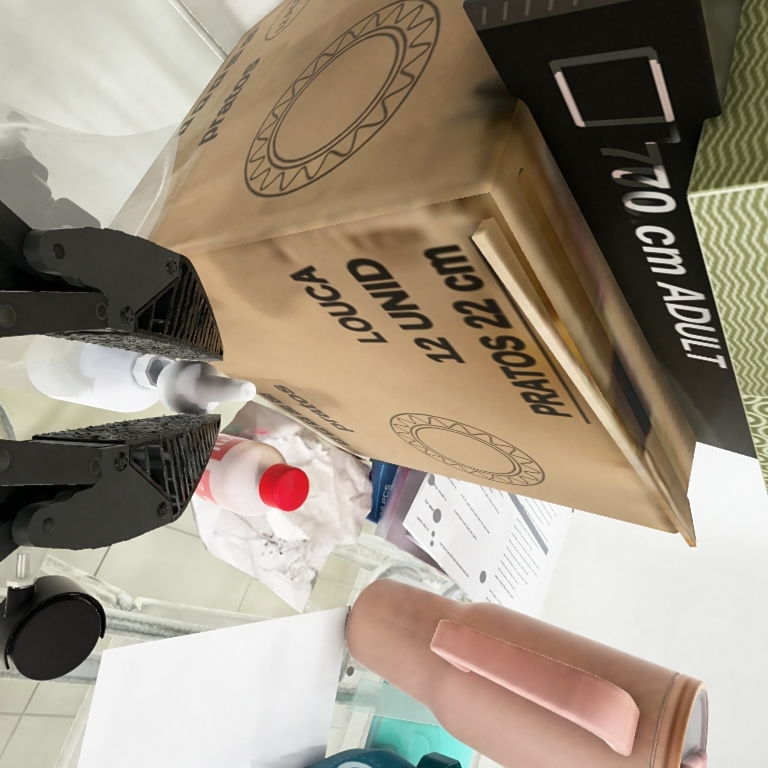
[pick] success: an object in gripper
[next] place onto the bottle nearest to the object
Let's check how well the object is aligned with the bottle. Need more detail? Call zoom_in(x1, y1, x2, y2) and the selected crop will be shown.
zoom_in(90, 260, 290, 460)
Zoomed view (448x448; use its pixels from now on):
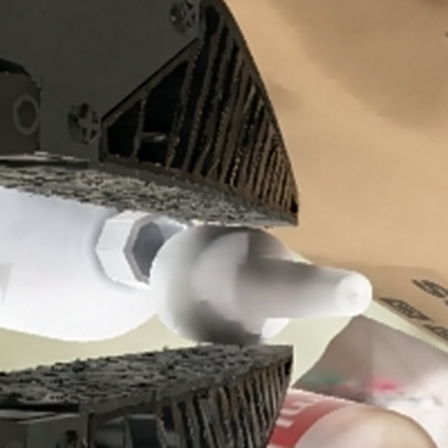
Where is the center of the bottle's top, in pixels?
(164, 249)
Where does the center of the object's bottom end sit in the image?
(204, 283)
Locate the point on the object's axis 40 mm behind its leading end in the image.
(347, 293)
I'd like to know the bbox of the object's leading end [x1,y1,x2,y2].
[146, 224, 257, 342]
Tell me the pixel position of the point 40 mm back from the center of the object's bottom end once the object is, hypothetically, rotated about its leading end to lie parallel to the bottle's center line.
(341, 298)
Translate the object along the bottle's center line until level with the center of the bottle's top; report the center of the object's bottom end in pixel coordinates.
(143, 276)
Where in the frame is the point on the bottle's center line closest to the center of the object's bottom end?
(226, 254)
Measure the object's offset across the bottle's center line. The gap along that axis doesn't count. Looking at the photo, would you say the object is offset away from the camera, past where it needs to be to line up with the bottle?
No
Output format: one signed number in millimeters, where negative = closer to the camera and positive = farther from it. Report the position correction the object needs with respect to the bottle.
3.3
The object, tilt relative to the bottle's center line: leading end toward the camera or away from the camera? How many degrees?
Toward, 1°
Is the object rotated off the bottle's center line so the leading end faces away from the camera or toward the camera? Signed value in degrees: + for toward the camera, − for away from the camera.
1
